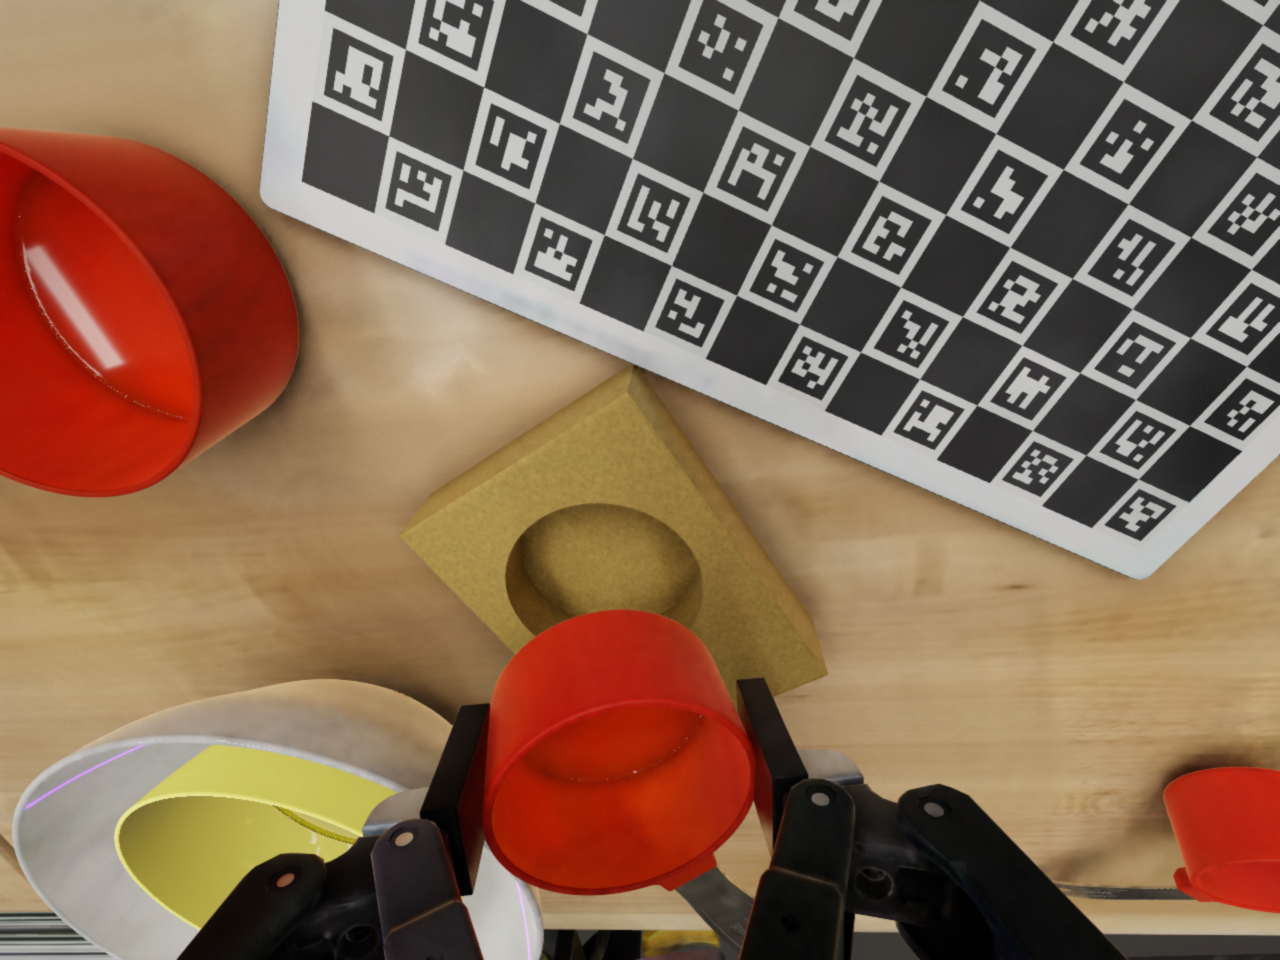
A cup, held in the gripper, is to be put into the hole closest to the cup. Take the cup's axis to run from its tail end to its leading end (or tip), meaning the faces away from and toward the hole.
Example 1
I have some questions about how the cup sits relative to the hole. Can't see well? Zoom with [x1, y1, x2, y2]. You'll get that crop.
[420, 350, 930, 860]
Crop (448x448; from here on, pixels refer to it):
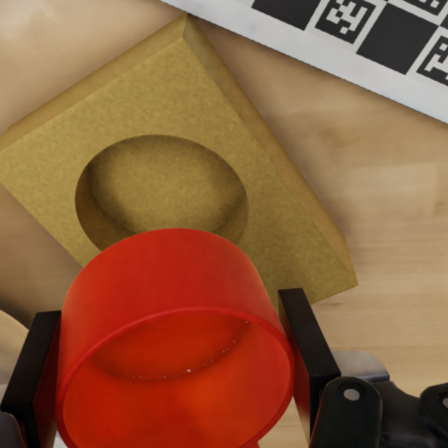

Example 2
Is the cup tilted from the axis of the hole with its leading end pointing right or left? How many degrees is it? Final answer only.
14° left

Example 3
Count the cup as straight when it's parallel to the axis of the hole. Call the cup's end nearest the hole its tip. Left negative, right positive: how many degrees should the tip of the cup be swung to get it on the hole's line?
14°

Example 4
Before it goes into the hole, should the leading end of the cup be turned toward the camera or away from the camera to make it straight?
toward

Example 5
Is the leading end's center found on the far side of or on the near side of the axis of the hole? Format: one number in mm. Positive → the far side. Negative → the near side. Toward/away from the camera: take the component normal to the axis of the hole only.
+7

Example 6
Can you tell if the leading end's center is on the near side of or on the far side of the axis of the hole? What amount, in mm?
7 mm to the far side
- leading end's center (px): [163, 304]
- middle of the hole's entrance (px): [161, 210]
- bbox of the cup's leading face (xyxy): [64, 224, 257, 373]
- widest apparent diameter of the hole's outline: 174 px
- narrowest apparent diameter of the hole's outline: 139 px
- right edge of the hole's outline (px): [247, 224]
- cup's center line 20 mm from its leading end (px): [173, 357]
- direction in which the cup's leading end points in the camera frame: [-0.19, -0.42, 0.89]
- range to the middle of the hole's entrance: 19.7 cm
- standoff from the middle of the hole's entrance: 36 mm
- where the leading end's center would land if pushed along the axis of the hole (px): [174, 227]
